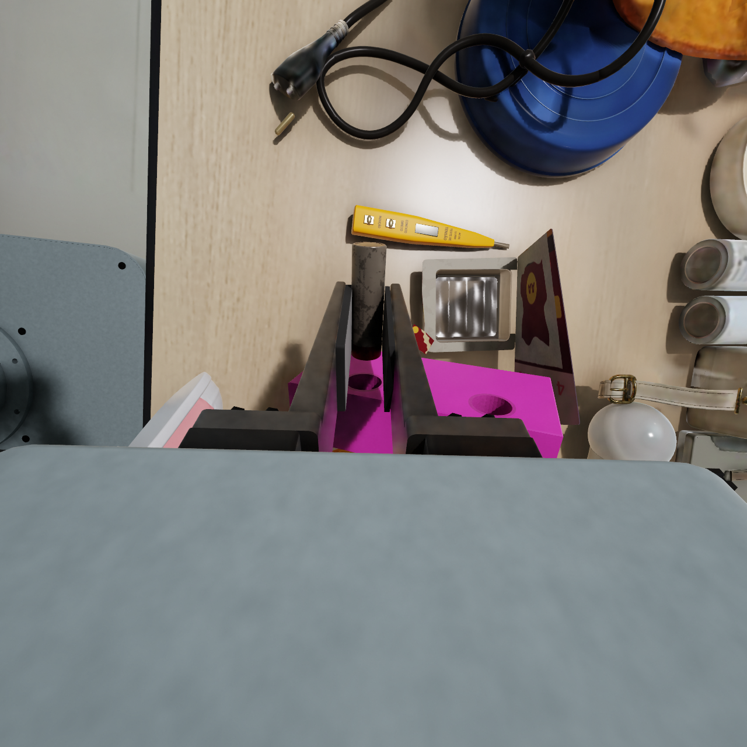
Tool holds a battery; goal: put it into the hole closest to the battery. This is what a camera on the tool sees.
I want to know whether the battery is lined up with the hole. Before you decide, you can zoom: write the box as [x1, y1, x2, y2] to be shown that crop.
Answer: [280, 220, 480, 420]
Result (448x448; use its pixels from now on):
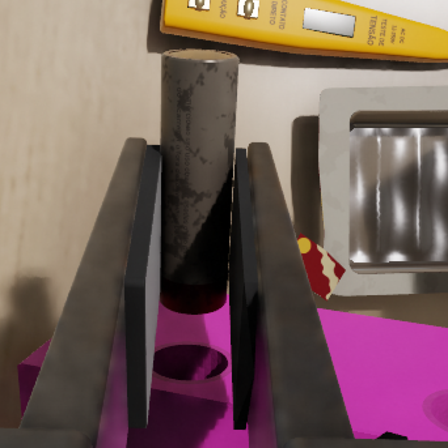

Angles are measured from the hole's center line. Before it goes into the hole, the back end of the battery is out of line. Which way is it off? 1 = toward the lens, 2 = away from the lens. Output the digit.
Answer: 1

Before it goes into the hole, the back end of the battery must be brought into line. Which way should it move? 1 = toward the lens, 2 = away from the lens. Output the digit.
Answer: 2

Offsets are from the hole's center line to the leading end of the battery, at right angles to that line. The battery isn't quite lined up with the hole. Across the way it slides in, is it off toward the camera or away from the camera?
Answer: toward

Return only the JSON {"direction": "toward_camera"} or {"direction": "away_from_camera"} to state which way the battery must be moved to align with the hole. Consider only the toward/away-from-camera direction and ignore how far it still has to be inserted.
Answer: {"direction": "away_from_camera"}

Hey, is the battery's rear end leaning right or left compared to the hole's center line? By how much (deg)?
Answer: 1° right

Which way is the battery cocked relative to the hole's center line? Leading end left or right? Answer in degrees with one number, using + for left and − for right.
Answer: 1
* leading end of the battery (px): (192, 306)
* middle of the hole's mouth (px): (188, 361)
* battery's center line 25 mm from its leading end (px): (196, 189)
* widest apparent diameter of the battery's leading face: 65 px
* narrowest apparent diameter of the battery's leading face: 27 px
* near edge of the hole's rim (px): (188, 380)
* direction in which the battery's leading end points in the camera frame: [-0.04, 0.89, 0.46]
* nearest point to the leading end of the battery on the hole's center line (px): (189, 302)
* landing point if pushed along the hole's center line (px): (191, 365)
